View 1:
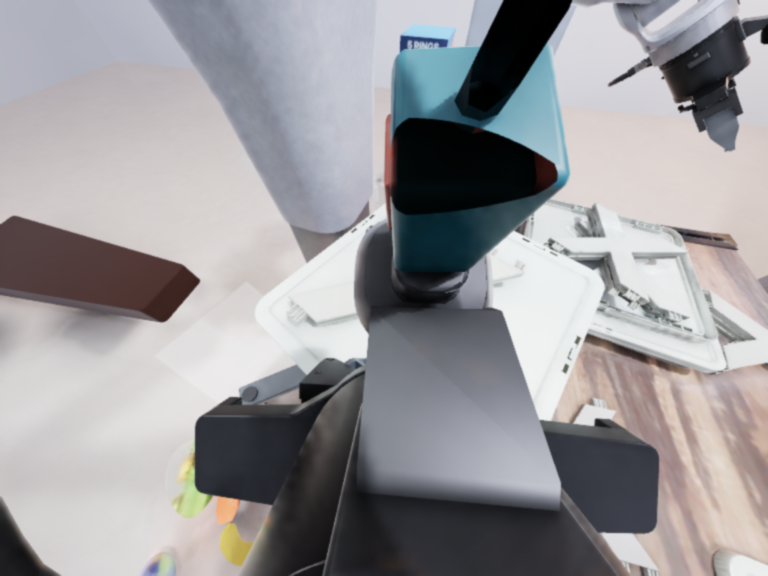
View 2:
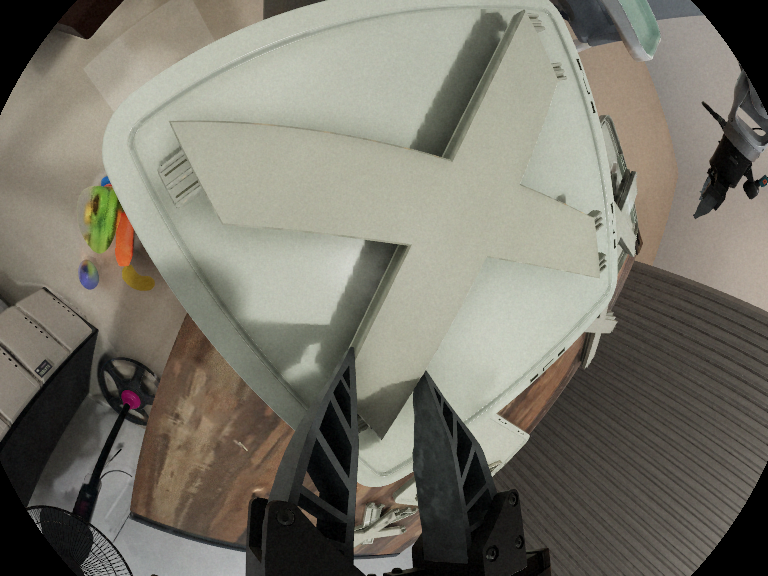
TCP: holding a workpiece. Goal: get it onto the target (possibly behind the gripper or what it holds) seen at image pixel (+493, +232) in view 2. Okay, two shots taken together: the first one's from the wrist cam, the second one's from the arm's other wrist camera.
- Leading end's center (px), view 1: [405, 288]
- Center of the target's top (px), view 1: [435, 293]
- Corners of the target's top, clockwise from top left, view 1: [244, 310], [413, 181], [610, 277], [491, 570]
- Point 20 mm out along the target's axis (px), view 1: [440, 281]
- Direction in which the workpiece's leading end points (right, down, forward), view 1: [0.05, 0.51, 0.86]
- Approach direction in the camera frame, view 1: [0.00, 0.53, 0.85]
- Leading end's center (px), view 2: [458, 209]
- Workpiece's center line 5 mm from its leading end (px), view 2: [465, 210]
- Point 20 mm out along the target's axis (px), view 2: [524, 239]
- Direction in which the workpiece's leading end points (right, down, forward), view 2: [-0.30, -0.31, 0.90]
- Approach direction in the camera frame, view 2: [-0.35, -0.30, 0.89]
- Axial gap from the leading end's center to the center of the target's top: 8.9 mm
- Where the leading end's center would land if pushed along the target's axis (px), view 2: [446, 207]
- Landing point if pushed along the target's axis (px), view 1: [405, 293]
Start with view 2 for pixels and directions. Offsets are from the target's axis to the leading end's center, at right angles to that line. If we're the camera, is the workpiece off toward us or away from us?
toward us
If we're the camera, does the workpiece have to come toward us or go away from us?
away from us
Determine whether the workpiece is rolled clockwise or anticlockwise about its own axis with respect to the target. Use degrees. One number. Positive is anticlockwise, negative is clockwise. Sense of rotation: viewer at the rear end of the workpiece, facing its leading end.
0
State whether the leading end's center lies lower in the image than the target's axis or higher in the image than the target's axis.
Higher
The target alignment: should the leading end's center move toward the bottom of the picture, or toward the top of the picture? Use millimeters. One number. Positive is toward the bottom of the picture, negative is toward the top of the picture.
7.0
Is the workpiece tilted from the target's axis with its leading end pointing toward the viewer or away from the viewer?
Away
